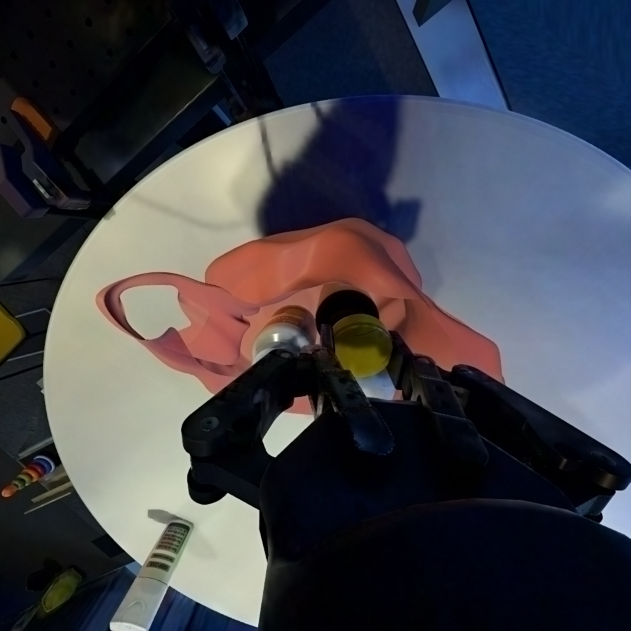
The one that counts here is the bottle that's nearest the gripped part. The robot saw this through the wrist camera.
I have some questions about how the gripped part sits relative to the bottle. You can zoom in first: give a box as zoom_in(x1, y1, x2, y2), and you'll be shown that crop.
zoom_in(300, 290, 420, 410)
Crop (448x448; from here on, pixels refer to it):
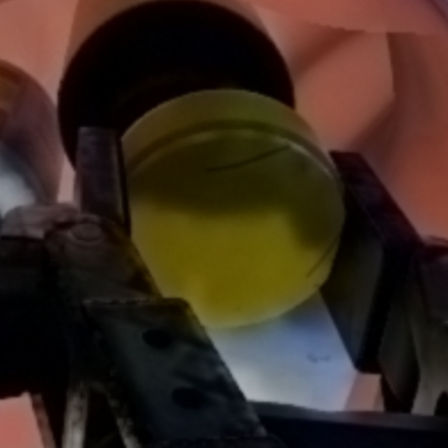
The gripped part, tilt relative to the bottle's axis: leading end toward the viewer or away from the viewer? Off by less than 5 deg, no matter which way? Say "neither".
Toward
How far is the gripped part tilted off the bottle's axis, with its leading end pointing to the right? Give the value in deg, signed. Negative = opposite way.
0
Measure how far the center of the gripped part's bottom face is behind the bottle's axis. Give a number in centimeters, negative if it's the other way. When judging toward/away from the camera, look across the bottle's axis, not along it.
+0.37
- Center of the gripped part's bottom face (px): (216, 188)
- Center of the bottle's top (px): (182, 164)
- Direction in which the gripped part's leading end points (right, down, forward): [0.03, -0.48, 0.88]
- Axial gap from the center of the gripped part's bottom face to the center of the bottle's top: 0.48 cm
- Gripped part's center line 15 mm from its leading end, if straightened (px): (225, 226)
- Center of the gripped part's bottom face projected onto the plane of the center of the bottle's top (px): (213, 177)
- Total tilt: 11 deg
